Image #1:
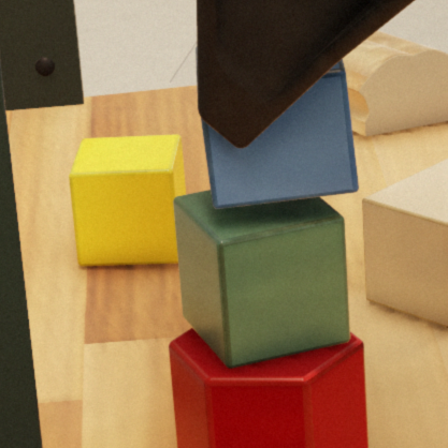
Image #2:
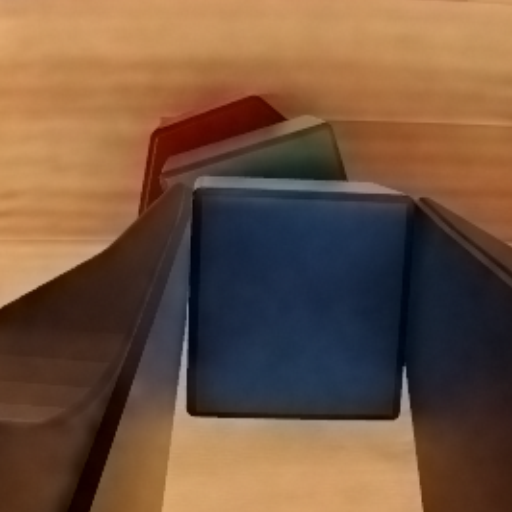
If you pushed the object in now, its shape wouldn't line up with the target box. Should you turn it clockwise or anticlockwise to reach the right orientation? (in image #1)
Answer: Turn it anticlockwise.
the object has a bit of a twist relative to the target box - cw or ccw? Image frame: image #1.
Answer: cw
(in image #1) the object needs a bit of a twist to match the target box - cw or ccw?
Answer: ccw
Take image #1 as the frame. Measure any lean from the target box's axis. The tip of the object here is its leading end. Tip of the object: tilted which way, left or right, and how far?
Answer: 3° to the right
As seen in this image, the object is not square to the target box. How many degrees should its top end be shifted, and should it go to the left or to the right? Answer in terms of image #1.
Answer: 3 degrees, to the right
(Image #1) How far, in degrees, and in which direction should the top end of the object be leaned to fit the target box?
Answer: 3° to the right
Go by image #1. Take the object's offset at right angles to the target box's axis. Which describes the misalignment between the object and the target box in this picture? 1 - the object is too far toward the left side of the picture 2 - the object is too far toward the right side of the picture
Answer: 2
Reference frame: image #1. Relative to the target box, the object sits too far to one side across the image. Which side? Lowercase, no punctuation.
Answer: right
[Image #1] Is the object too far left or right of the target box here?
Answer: right
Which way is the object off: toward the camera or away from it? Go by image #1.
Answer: Away from the camera, 2.0 mm.
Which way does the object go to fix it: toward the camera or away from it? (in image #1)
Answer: Toward the camera, 2.0 mm.
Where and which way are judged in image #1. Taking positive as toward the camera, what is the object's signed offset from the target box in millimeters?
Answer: -2.0 mm
